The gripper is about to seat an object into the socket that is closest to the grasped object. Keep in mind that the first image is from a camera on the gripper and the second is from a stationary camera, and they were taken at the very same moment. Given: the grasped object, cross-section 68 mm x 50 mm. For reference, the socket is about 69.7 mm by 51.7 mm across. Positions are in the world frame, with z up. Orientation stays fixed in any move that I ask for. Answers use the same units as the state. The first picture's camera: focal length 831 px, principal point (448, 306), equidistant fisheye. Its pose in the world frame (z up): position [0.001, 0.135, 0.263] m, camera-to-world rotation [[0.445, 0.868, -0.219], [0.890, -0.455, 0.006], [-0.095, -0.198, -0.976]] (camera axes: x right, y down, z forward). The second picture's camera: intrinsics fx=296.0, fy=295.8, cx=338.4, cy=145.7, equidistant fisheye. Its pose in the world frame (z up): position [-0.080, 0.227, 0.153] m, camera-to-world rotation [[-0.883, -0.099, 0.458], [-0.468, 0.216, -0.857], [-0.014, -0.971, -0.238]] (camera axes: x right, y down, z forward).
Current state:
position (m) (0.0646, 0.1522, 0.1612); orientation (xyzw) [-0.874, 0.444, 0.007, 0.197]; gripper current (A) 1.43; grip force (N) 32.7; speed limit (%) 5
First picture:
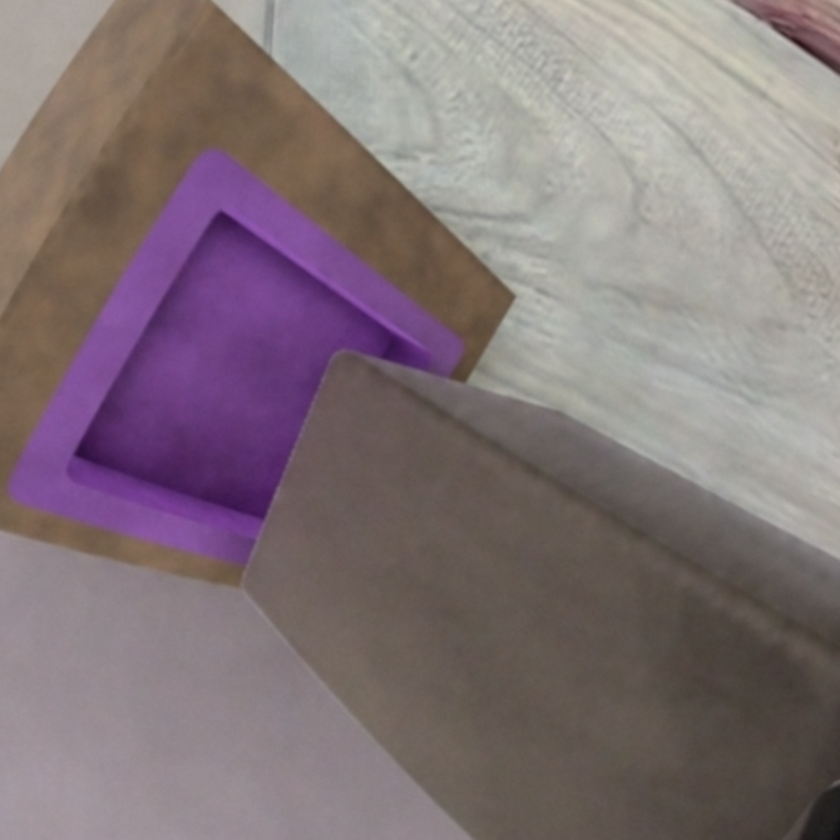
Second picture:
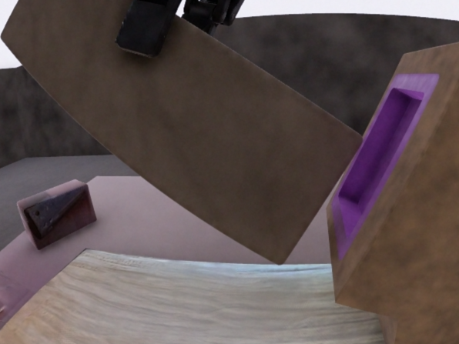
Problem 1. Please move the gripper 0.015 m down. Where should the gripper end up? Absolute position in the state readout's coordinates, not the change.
(0.0646, 0.1522, 0.1462)
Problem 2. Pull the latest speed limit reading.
5%
